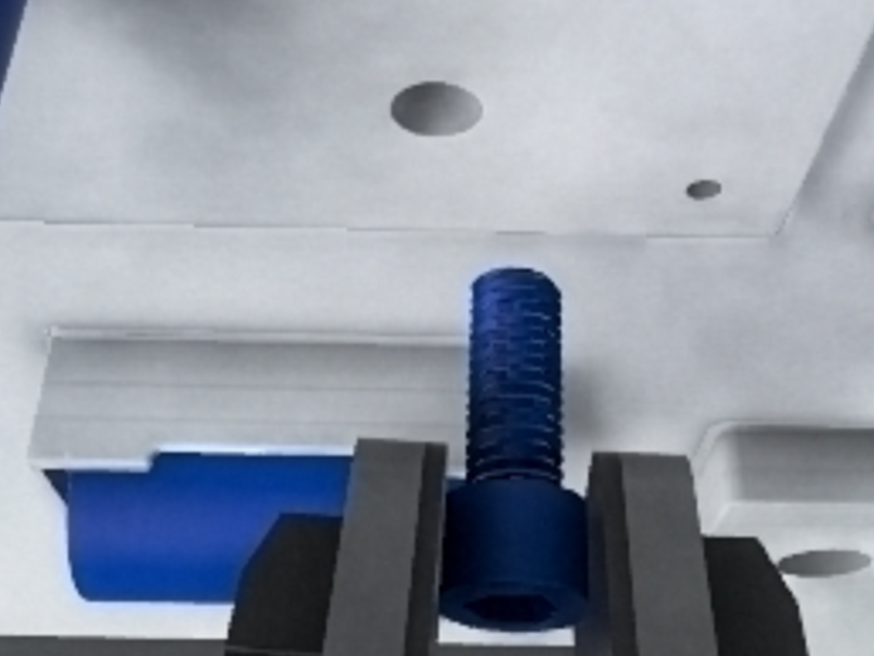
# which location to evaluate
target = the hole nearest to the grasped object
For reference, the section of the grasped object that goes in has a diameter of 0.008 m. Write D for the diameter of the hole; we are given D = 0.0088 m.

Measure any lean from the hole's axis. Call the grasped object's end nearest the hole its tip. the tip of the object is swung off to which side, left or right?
right
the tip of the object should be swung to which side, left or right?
left
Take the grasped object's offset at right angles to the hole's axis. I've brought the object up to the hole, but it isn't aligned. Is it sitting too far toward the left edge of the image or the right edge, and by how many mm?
The right edge, 7.5 mm
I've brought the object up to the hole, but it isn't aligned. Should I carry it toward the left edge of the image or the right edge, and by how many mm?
The left edge, 7.5 mm
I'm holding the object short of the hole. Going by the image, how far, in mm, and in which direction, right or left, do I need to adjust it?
7.5 mm, left
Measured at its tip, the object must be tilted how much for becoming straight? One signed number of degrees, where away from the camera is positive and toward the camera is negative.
-2.4°
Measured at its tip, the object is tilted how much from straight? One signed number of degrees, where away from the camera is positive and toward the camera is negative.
+2.4°
